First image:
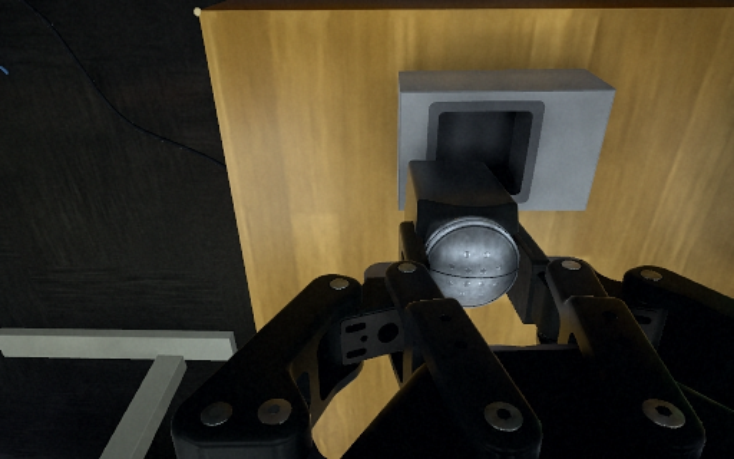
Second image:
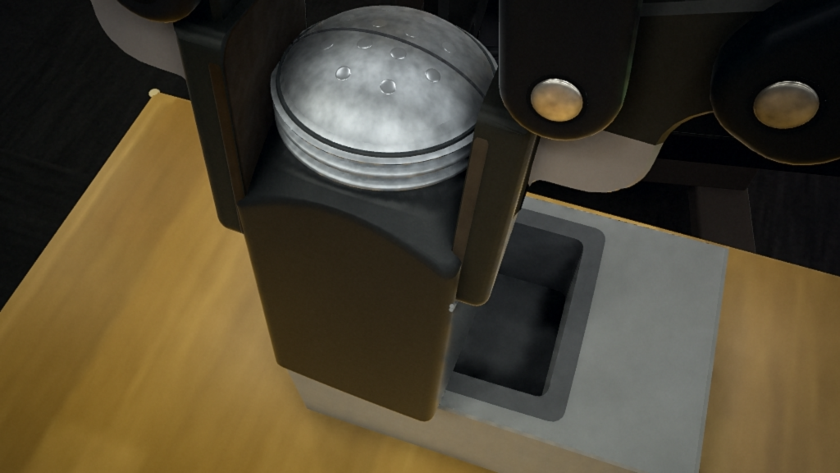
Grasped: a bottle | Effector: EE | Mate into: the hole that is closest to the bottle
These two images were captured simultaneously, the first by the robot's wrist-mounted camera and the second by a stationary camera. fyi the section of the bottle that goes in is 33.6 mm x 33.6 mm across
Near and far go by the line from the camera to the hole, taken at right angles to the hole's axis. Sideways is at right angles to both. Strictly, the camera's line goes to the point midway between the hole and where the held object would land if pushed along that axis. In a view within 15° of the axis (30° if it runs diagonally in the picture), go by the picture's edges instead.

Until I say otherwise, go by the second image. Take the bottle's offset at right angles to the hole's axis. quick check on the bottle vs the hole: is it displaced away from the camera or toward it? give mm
toward the camera, 10.8 mm

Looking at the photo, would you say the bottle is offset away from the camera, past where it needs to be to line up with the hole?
No

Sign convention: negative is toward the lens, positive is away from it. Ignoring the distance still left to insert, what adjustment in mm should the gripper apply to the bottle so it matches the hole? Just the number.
10.8

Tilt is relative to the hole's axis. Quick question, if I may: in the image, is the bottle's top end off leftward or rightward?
It is off 4° rightward.

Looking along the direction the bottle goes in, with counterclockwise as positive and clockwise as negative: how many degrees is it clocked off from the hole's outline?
-3°

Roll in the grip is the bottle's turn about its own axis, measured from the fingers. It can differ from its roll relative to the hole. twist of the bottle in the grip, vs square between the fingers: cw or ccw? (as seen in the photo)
cw

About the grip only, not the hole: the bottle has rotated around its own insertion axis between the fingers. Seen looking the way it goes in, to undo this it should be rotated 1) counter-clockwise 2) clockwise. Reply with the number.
1

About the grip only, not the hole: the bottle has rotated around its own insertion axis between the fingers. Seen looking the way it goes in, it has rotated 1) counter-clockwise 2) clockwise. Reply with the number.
2

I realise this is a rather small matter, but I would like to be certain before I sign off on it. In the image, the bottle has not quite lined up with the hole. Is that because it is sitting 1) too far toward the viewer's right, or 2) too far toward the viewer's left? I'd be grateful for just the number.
2

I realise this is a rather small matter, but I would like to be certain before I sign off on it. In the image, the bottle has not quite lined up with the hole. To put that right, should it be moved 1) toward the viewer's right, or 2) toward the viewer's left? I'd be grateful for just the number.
1

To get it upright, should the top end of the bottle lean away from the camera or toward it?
toward

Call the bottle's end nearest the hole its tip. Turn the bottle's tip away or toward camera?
away
